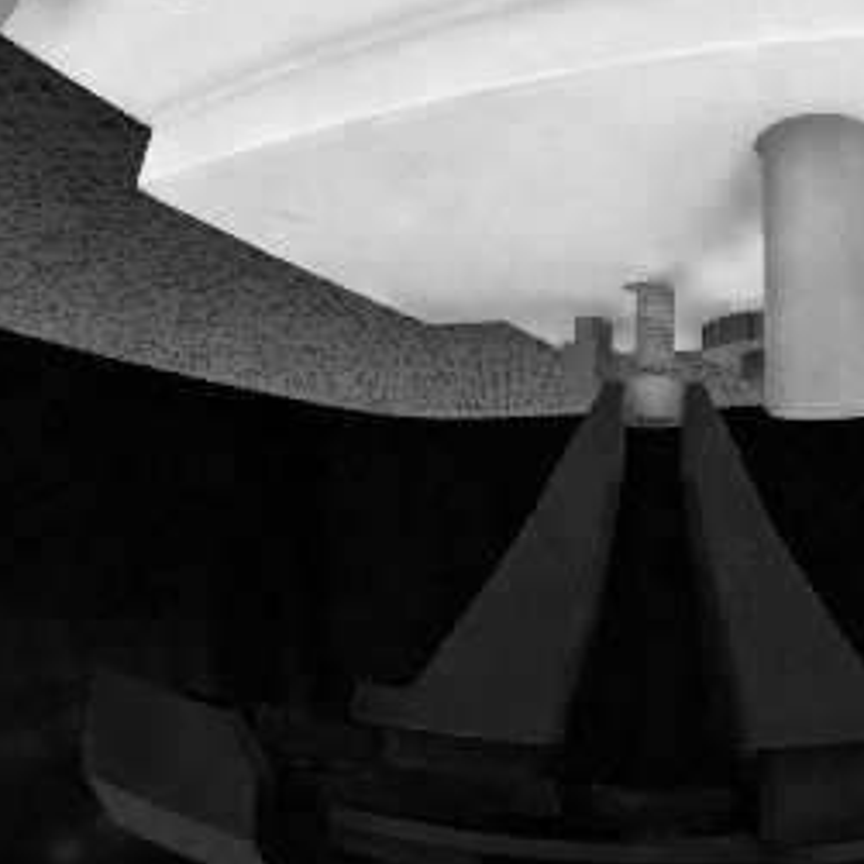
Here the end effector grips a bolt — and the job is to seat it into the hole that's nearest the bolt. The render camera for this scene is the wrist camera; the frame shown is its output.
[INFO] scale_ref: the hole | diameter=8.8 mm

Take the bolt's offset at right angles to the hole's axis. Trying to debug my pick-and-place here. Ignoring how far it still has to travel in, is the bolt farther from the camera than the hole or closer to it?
Closer
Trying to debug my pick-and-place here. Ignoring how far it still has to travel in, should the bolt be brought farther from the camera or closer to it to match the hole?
Farther
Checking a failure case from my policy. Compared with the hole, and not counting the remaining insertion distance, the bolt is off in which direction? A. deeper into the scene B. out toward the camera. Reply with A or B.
B
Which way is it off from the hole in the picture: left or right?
Right
